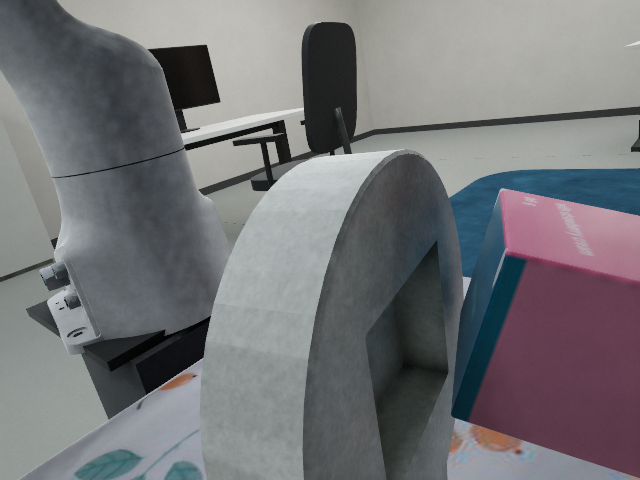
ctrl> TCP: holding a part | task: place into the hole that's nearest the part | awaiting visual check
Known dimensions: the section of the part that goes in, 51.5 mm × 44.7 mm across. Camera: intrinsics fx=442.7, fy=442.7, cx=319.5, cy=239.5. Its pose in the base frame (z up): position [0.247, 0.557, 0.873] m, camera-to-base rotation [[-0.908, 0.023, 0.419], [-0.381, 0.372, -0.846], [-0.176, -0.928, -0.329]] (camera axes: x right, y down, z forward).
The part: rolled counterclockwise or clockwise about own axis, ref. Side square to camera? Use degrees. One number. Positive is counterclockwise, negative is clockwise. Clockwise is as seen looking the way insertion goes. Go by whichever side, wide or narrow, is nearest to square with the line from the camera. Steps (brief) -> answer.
Across its leading end, its midline runs from x=455, y=355 to x=500, y=212
Square to the camera, that would run from x=455, y=369 to x=496, y=209
So it's rolled about 26° counterclockwise
Answer: 26
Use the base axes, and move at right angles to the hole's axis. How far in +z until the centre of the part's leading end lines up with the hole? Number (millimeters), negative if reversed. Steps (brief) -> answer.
Move down in the image ≈ 19.9 mm, along [0.06, 0.54, -0.84]
Move away from the camera ≈ -6.2 mm, along [-0.10, -0.84, -0.54]
z: 19.9 × -0.84 + -6.2 × -0.54 = -13.4 mm
Answer: -13.4
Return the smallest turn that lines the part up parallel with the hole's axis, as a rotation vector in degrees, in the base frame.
[2, 18, -9]
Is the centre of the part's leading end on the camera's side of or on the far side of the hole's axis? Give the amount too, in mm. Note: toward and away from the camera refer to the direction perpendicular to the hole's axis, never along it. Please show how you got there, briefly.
Leading end at x=476, y=289, hole at x=416, y=358
Gap along the axis ≈ 12.8 mm
Pushed straight in, it lands at x=429, y=285
Its miss has a component of 6.9 px away from the camera
Scale that way ≈ 1.11 px/mm
Offset = 6.9 / 1.11 = 6.2 mm
Answer: Far side, 6.2 mm
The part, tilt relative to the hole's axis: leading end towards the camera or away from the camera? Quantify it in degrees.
Towards, 18°
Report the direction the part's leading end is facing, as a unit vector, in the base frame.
[0.95, 0.05, 0.31]
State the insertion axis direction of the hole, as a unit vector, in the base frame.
[0.99, -0.11, 0.00]
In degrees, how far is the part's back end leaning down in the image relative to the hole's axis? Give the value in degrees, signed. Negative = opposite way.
10
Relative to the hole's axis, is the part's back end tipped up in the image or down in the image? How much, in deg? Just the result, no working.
Down, 10°
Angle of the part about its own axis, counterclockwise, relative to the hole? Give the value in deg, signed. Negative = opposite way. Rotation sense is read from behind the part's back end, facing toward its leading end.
-2
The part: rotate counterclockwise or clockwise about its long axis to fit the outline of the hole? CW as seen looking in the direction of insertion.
Counterclockwise
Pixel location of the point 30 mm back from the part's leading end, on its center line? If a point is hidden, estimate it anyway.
x=598, y=321
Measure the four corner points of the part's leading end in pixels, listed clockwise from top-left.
x=497, y=186, x=504, y=250, x=449, y=418, x=459, y=311
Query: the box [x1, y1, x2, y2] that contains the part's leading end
[449, 186, 504, 418]
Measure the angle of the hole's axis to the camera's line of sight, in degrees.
72°
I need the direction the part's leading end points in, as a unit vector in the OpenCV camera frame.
[-0.94, -0.24, 0.25]
